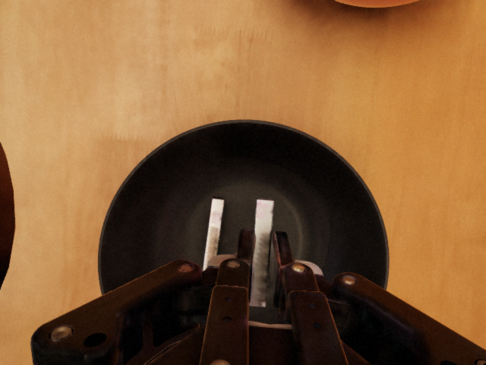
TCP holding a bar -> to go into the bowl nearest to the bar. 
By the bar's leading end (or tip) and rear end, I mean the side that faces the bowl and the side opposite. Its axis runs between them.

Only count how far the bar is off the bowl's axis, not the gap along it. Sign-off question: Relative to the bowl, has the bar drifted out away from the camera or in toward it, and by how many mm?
In toward the camera, 11.2 mm
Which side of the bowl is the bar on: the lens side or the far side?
the lens side
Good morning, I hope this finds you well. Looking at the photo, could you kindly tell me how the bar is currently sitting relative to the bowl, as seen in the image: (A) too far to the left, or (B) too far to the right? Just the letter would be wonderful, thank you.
B
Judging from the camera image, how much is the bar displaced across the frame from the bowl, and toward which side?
10.6 mm toward the right
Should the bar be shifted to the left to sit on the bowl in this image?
Yes
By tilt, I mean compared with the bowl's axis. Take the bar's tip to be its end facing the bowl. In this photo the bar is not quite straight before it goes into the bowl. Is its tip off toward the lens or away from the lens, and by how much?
Away from the lens, 4°
